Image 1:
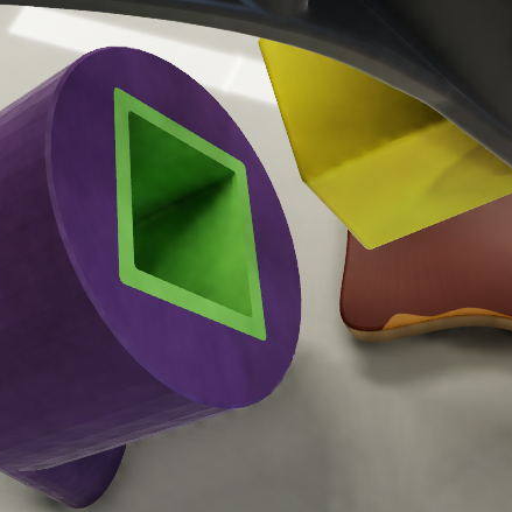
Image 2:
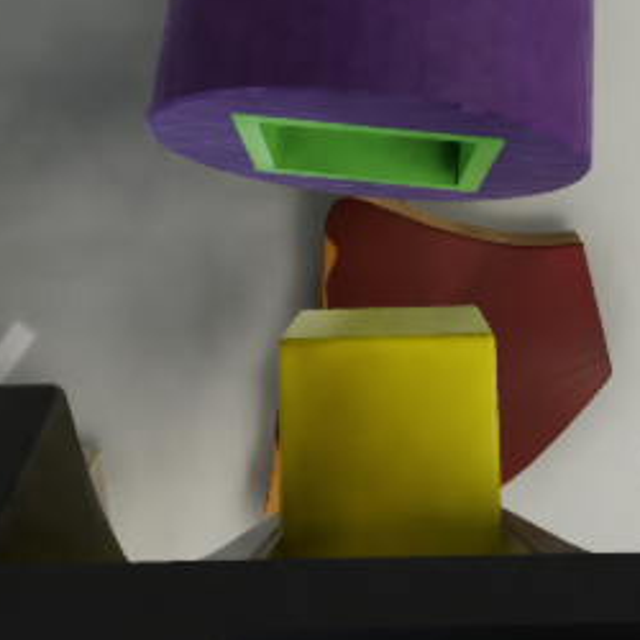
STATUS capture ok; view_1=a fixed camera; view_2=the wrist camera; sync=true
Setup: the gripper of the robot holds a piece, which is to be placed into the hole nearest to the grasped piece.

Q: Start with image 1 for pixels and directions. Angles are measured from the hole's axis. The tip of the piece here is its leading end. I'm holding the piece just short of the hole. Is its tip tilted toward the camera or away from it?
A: Toward the camera.
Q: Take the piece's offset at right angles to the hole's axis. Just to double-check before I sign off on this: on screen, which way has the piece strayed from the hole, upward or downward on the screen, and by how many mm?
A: Upward, 1.4 mm
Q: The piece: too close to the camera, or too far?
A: Too far
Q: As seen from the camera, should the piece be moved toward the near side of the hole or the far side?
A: near
